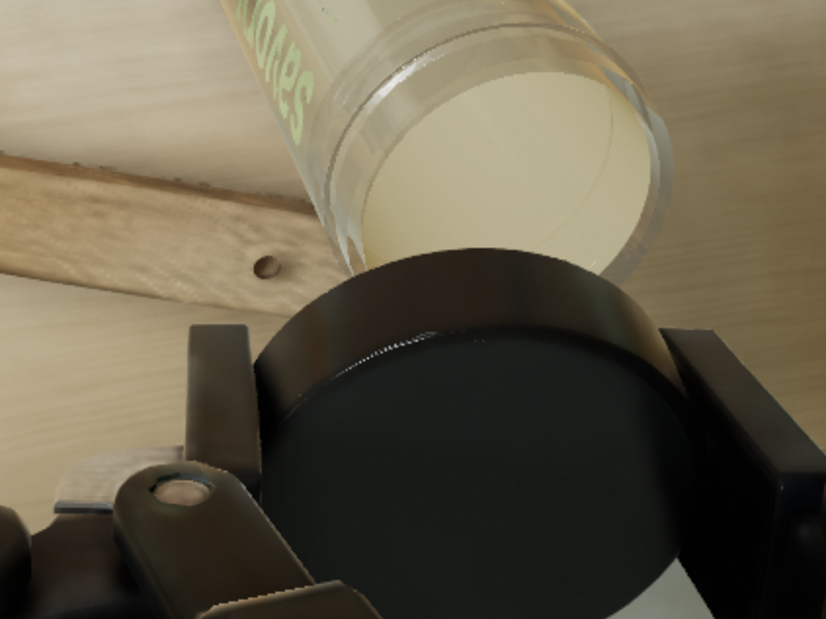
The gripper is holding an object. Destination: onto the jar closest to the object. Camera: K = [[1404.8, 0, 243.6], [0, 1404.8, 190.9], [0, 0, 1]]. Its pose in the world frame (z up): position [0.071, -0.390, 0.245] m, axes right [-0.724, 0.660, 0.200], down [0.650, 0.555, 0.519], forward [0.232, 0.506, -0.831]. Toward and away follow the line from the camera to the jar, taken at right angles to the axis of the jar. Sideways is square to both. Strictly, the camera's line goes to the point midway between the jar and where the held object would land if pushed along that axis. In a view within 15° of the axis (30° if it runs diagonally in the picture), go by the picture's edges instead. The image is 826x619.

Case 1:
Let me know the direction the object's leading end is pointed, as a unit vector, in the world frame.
[-0.12, 0.09, -0.99]
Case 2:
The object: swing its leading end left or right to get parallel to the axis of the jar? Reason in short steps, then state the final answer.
Leading end at x=453, y=427
10 mm back along its center line: x=469, y=491
If it were straight, that would be at x=483, y=488
The difference has a component of 13.0 px left
At about 9.27 px/mm, that's 13.0 / 9.27 = 1.4 mm
Its tail end leans asin(1.4 / 10) = 8° that way, so its leading end points right
Answer: Left
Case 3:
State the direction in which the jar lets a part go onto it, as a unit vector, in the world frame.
[0.00, 0.00, -1.00]
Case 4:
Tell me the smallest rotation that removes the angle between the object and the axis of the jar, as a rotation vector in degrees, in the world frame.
[-5, -7, 0]
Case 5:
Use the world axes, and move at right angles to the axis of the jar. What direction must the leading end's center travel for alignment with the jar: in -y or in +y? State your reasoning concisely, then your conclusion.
Move right ≈ 19.4 mm, along [-0.97, 0.24, 0.00]
Move away from the camera ≈ 3.0 mm, along [0.24, 0.97, 0.00]
y: 19.4 × 0.24 + 3.0 × 0.97 = 7.6 mm
Answer: +y
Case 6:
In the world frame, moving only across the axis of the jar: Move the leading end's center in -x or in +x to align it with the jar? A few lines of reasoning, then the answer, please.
Move right ≈ 19.4 mm, along [-0.97, 0.24, 0.00]
Move away from the camera ≈ 3.0 mm, along [0.24, 0.97, 0.00]
x: 19.4 × -0.97 + 3.0 × 0.24 = -18.1 mm
Answer: -x
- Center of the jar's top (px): x=512, y=212
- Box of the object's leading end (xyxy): [232, 246, 675, 581]
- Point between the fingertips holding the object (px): x=439, y=393
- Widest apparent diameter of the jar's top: 345 px
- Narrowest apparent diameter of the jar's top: 264 px
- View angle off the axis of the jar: 40°
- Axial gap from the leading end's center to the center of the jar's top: 31.8 mm
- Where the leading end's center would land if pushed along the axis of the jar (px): x=375, y=269
